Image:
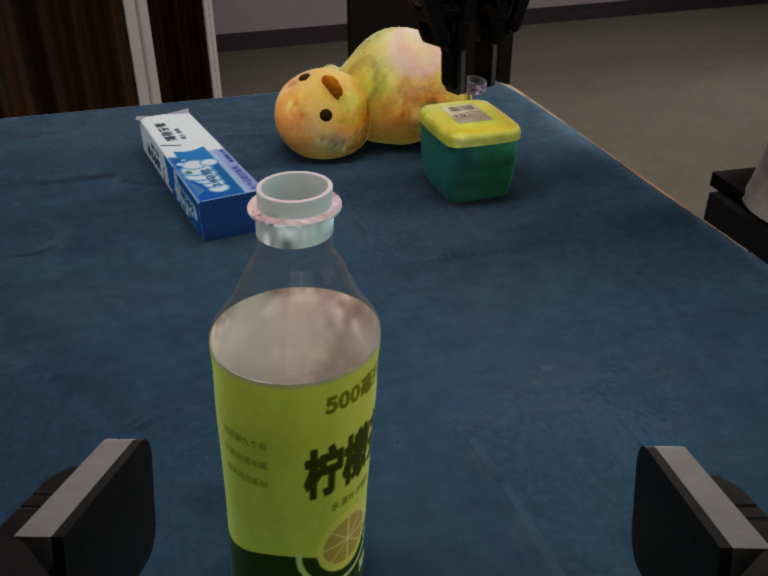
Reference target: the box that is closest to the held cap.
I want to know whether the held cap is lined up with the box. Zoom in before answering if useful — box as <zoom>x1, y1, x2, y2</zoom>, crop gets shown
<zoom>400, 60, 540, 200</zoom>
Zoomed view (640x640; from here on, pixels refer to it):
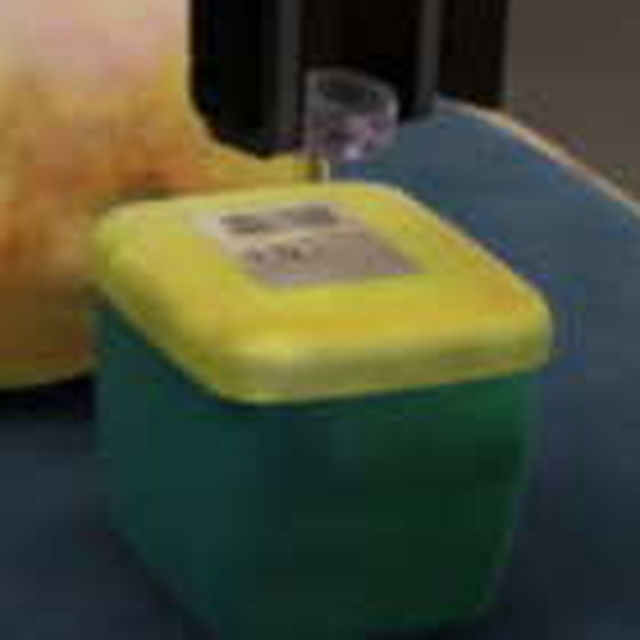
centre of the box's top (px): (314, 246)
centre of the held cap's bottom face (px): (319, 133)
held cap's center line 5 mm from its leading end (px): (321, 108)
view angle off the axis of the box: 70.8°
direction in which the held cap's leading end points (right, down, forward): [-0.02, 0.82, 0.58]
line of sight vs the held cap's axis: 68.6°
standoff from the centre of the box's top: 23.3 mm
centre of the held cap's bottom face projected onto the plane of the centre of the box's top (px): (313, 249)
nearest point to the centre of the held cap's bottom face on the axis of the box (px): (320, 130)

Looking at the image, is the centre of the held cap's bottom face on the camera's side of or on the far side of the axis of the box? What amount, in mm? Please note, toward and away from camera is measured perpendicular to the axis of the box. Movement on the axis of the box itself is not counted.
Can't tell exactly from this view: probably between 4.0 mm to the camera's side and 8.0 mm to the far side. I'd look again from closer, or from another side.

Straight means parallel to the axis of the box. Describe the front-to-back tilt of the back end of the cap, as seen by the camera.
Leaning toward the camera

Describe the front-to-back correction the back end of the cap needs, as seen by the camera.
Leaning away from the camera
